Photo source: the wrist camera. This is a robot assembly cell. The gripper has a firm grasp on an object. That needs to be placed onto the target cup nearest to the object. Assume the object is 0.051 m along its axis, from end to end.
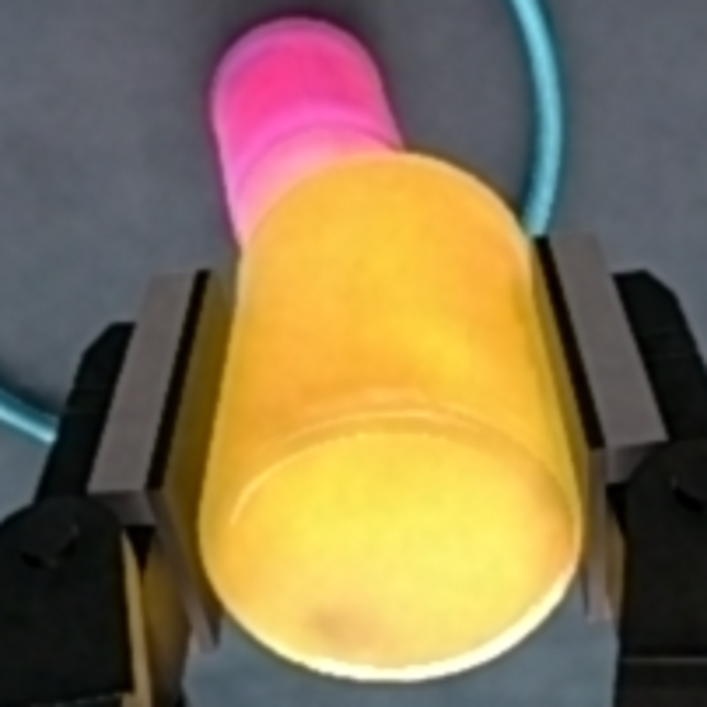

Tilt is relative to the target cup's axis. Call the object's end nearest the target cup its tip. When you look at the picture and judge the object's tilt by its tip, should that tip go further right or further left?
The tip should go further left.
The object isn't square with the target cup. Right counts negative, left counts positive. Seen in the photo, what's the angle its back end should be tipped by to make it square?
-9°
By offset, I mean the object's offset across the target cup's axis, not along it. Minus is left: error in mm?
4 mm
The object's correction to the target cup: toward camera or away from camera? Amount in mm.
Away from camera, 1 mm.
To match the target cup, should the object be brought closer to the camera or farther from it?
Farther
